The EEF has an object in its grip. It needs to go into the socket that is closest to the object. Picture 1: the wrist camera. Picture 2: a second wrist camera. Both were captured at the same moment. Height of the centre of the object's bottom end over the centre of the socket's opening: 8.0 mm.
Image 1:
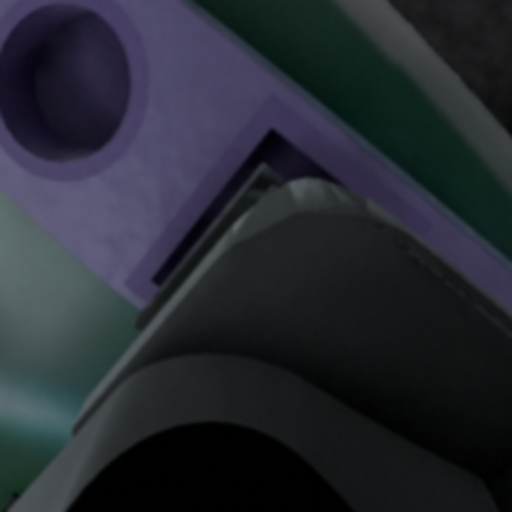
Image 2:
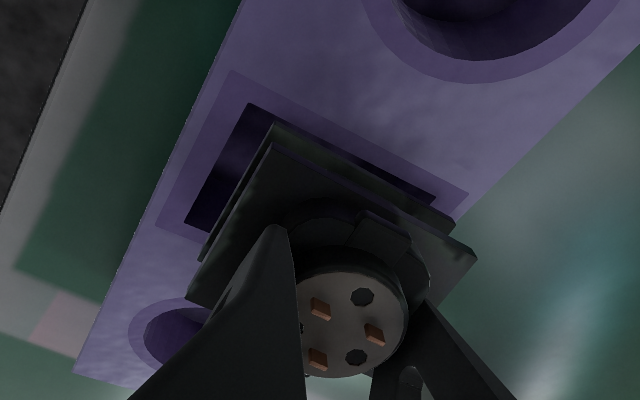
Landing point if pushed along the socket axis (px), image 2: (325, 215)
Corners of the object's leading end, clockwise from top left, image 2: (274, 119), (452, 217), (365, 328), (198, 252)
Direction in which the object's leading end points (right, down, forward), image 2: [-0.05, -0.43, 0.90]

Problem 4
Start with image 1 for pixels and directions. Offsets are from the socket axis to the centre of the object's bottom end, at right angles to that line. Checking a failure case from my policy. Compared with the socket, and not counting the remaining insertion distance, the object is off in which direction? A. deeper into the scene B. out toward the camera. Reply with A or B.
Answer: A

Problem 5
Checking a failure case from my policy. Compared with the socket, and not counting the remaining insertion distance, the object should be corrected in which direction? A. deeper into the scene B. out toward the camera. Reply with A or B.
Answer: B
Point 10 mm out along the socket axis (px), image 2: (304, 235)
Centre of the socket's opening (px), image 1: (272, 259)
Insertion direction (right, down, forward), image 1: [0.02, -0.13, 0.99]

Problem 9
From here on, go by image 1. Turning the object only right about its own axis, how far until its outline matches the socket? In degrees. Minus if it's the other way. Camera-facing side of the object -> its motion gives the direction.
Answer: -1
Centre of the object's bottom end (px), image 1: (260, 289)
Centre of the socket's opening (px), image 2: (306, 210)
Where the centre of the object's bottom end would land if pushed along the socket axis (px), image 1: (263, 276)
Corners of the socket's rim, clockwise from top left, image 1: (271, 126), (403, 232), (273, 369), (149, 280)
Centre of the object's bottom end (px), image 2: (325, 235)
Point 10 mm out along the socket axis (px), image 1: (269, 274)

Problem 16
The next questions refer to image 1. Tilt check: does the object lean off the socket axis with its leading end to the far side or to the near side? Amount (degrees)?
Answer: Near side, 3°

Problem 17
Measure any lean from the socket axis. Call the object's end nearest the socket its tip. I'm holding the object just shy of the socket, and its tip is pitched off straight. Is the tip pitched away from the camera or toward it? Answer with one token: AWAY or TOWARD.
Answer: TOWARD

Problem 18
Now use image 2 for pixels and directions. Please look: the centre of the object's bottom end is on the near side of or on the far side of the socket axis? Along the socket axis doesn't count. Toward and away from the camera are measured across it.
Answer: Far side
